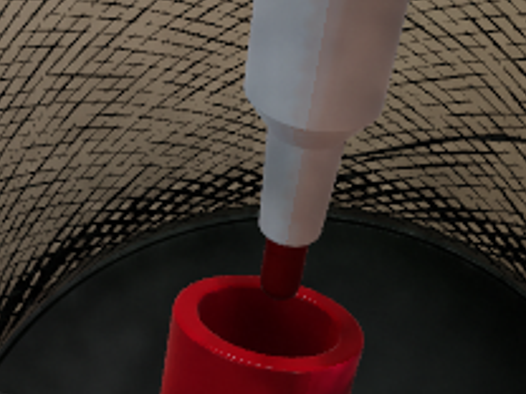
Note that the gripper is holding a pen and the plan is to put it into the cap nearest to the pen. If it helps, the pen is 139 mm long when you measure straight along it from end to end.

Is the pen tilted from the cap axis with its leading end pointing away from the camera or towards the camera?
away
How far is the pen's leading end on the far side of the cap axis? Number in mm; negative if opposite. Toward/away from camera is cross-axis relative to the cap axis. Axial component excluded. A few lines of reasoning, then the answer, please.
Leading end at [277, 295], cap at [270, 318]
Gap along the axis ≈ 1.9 mm
Pushed straight in, it lands at [273, 314]
Its miss has a component of 5.2 px away from the camera
Scale that way ≈ 5.25 px/mm
Offset = 5.2 / 5.25 = 1.0 mm
Answer: 1.0
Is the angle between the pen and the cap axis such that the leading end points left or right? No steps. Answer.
right
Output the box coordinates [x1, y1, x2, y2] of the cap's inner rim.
[199, 284, 339, 355]
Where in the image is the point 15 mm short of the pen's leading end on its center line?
[304, 148]
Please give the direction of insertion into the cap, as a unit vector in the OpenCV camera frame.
[-0.20, 0.89, 0.41]
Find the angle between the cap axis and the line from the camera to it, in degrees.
63
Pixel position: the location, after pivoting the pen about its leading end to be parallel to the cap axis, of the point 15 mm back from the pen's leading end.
[313, 134]
